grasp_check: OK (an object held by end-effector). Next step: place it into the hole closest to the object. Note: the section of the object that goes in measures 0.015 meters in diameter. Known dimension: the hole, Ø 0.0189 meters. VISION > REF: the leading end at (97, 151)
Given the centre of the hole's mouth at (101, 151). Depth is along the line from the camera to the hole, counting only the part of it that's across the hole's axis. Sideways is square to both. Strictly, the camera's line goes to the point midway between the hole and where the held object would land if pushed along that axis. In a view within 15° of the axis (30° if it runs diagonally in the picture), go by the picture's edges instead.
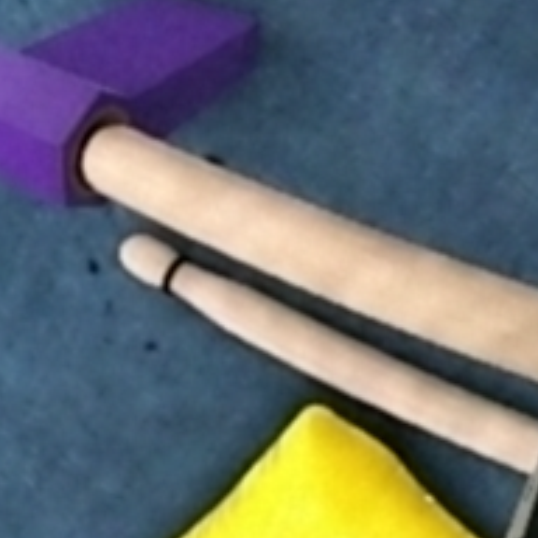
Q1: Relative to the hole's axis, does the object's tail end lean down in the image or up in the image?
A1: Down
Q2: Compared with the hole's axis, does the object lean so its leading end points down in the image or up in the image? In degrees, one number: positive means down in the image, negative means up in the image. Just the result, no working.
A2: -2
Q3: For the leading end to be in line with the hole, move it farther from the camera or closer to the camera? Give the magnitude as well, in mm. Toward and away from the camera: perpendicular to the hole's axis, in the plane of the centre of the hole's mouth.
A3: Farther, 4.1 mm
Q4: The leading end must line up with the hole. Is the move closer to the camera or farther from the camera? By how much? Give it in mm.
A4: Farther, 4.1 mm
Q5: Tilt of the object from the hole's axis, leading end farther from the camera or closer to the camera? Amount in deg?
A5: Farther, 5 degrees
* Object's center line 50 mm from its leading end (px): (293, 241)
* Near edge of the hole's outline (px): (79, 142)
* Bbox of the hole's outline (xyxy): [74, 111, 127, 191]
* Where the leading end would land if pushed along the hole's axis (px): (91, 149)
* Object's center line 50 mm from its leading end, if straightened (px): (304, 234)
